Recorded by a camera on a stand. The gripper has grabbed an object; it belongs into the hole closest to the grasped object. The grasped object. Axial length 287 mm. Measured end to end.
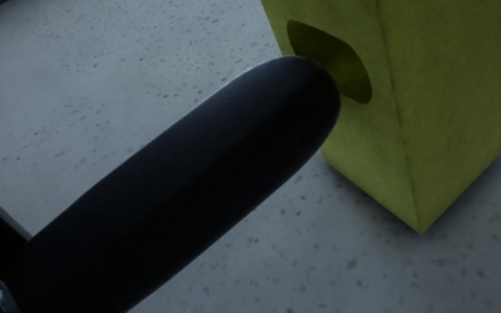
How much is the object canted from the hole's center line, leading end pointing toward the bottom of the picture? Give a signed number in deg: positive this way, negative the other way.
0
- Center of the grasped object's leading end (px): (326, 73)
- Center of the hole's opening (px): (326, 61)
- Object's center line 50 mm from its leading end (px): (171, 198)
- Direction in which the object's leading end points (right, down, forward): [0.76, -0.60, 0.24]
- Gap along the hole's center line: 1.9 mm
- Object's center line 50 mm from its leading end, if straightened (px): (170, 197)
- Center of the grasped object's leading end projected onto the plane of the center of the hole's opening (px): (331, 69)
